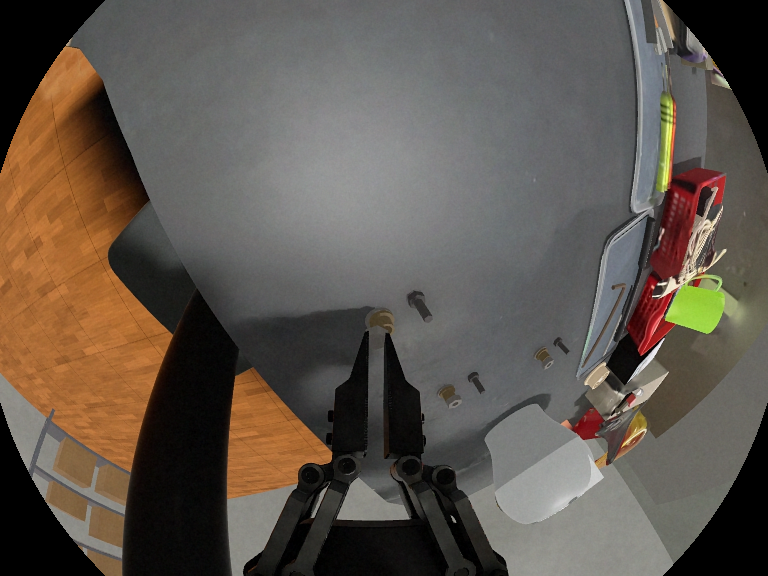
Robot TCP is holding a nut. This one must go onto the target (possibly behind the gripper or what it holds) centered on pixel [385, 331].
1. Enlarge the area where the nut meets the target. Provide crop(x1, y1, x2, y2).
crop(320, 290, 420, 390)
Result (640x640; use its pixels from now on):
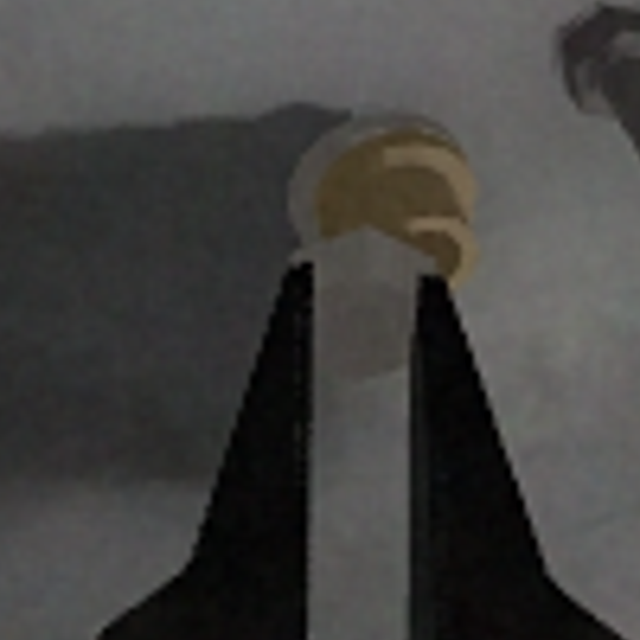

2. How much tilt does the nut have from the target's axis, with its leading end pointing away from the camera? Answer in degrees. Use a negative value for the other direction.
-1

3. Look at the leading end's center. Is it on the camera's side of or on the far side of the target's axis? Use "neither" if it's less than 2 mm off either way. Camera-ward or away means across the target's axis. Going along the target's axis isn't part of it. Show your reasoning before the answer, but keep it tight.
Leading end at [361, 282], target at [421, 263]
Gap along the axis ≈ 2.9 mm
Pushed straight on, it lands at [352, 259]
Its miss has a component of 29.3 px towards the camera
Scale that way ≈ 8.82 px/mm
Offset = 29.3 / 8.82 = 3.3 mm
So: camera's side

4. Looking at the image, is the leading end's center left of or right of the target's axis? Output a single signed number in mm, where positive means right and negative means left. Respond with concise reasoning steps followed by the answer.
Leading end at [361, 282], target at [421, 263]
Gap along the axis ≈ 2.9 mm
Pushed straight on, it lands at [352, 259]
Its miss has a component of 62.3 px left
Scale that way ≈ 12.34 px/mm
Offset = 62.3 / 12.34 = 5.0 mm
So: -5.0

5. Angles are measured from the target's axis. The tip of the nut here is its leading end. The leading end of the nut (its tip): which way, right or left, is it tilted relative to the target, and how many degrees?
Right, 15°
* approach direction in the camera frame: [-0.27, -0.53, 0.80]
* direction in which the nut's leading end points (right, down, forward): [-0.03, -0.62, 0.79]
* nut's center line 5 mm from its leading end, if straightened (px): [377, 325]
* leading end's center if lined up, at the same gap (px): [430, 286]
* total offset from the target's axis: 6.0 mm
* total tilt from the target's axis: 15 degrees
